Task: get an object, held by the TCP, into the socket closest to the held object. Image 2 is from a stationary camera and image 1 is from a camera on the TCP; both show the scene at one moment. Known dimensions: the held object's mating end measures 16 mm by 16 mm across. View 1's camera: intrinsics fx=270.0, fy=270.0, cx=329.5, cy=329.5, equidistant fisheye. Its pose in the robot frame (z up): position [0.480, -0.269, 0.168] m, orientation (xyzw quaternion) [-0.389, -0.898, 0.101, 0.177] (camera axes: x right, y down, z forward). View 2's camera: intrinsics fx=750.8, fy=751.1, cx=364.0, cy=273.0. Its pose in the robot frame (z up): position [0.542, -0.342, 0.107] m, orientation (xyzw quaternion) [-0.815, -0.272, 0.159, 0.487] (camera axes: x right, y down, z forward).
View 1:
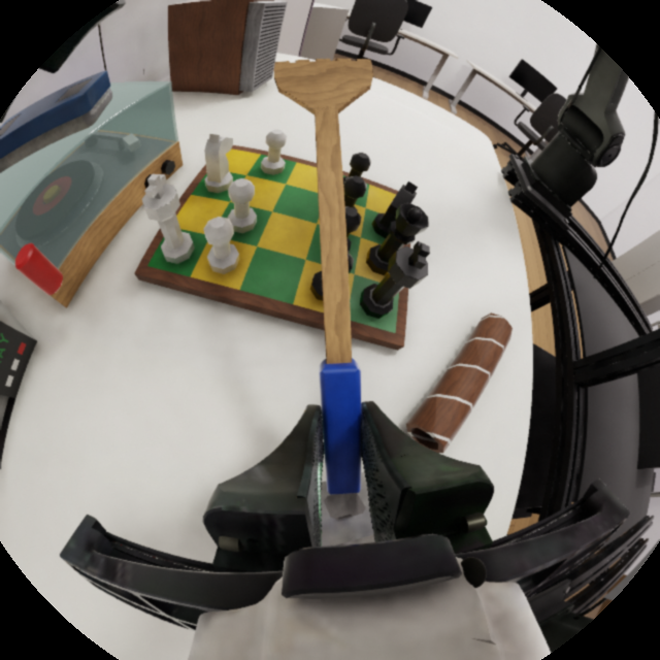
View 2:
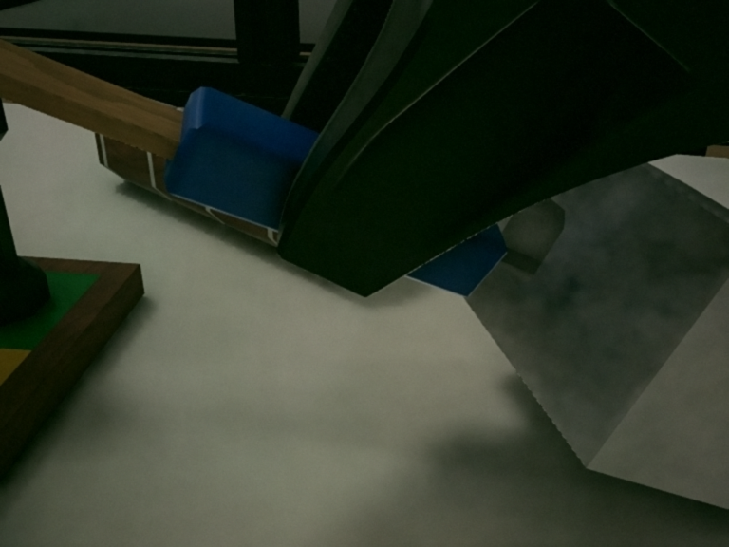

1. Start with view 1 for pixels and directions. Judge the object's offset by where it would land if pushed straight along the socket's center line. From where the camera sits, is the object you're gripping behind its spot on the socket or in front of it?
Behind
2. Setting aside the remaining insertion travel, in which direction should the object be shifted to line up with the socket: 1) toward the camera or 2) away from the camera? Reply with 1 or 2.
1
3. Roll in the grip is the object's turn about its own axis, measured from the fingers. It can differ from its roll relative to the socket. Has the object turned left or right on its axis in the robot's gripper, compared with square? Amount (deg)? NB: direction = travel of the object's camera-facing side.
0°
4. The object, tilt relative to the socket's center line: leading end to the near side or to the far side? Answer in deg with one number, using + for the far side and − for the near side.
-1
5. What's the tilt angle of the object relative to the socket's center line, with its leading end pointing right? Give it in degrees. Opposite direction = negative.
1
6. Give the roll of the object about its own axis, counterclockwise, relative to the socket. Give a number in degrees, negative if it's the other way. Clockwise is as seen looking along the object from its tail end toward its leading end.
-16
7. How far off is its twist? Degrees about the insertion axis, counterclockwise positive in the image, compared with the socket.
-16
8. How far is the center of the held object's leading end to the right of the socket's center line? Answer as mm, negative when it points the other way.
-0.3
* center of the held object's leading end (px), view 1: (343, 486)
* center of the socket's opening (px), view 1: (344, 504)
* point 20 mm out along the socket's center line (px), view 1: (344, 475)
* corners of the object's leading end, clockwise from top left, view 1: (329, 478), (356, 476), (359, 494), (329, 496)
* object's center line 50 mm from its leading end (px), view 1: (340, 396)
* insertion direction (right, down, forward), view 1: [0.04, 0.98, 0.18]
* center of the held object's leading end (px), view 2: (483, 254)
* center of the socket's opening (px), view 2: (527, 235)
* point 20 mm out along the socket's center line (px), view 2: (447, 199)
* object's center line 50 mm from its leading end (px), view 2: (259, 167)
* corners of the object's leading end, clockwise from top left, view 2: (495, 208), (513, 253), (471, 300), (457, 255)
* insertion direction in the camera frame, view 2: [0.85, 0.32, 0.41]
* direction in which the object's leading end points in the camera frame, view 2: [0.86, 0.30, 0.41]
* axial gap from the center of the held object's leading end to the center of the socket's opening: 5.1 mm
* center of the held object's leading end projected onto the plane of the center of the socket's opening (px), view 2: (503, 262)
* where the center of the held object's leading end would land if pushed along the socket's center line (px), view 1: (343, 493)
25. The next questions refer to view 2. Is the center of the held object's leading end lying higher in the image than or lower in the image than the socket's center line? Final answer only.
lower
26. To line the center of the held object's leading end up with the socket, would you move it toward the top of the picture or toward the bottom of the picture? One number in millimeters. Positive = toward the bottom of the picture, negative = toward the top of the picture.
-7.0
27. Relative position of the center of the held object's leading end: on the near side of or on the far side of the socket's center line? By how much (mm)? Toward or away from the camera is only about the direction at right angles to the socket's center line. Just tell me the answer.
far side, 4.1 mm
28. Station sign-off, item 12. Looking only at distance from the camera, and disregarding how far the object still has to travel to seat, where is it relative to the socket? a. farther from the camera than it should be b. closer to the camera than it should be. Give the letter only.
a
